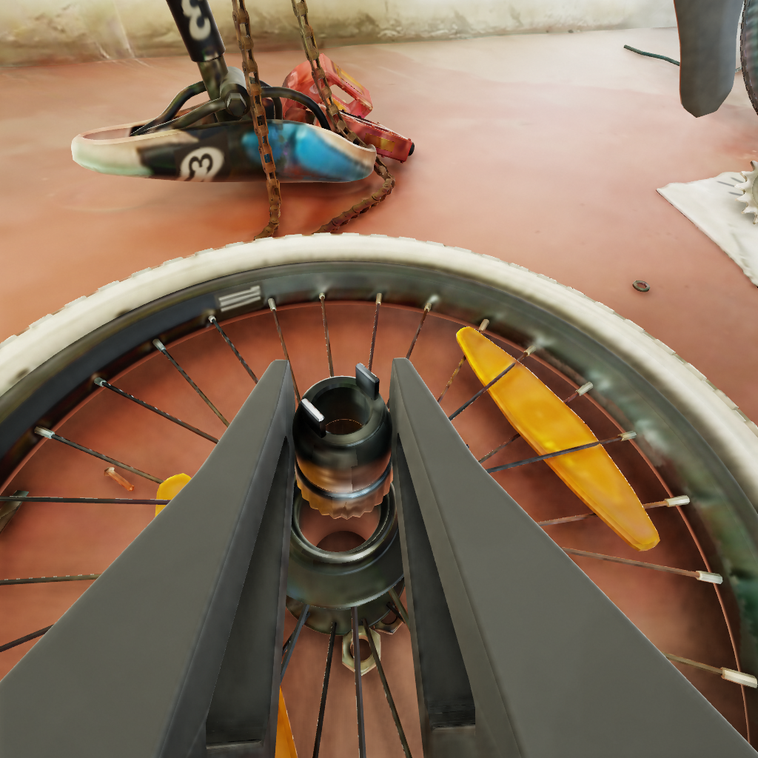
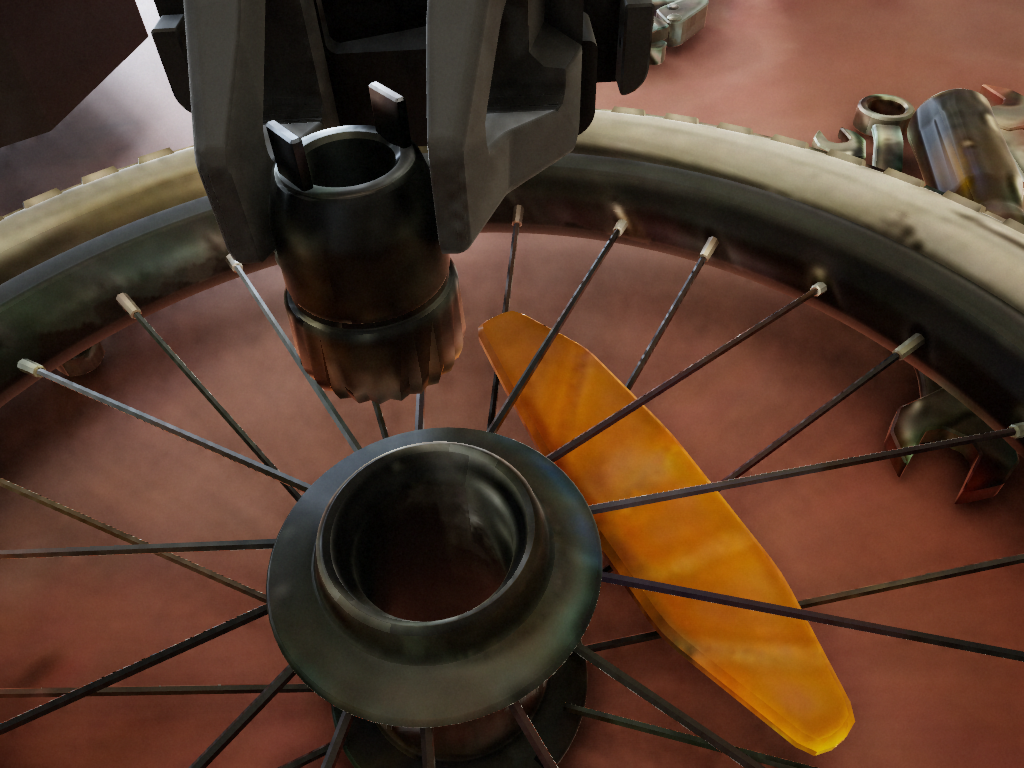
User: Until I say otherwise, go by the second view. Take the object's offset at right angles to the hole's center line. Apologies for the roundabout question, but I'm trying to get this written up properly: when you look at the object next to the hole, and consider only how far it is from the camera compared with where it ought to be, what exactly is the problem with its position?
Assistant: It's too far from the camera

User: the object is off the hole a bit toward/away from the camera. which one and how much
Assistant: away, 8.9 mm

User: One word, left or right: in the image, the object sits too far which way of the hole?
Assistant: left

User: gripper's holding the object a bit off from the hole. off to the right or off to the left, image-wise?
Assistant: to the left

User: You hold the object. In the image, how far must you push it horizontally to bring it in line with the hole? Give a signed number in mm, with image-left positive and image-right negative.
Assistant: -1.0 mm
